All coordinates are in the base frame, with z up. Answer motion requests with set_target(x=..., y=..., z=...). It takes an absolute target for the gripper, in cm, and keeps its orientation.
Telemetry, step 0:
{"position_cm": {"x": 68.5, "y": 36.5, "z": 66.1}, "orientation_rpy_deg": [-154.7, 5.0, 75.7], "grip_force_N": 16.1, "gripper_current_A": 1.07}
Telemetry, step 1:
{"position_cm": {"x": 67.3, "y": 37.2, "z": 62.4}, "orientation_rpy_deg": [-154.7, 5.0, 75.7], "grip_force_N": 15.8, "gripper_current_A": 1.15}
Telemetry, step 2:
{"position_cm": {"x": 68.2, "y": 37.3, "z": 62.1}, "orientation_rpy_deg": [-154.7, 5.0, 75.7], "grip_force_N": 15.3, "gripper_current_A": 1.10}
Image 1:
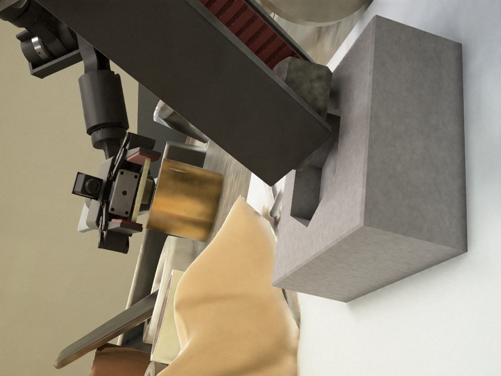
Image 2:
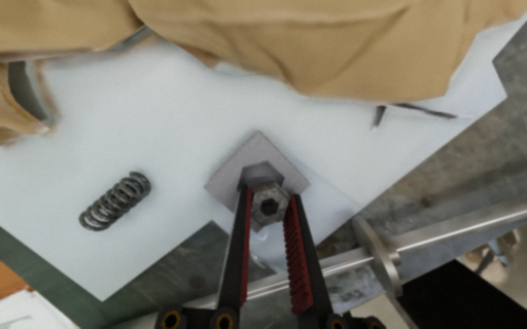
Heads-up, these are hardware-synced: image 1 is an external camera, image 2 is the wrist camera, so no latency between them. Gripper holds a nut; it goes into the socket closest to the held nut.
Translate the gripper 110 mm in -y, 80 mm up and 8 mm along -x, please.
set_target(x=67.4, y=26.3, z=70.1)
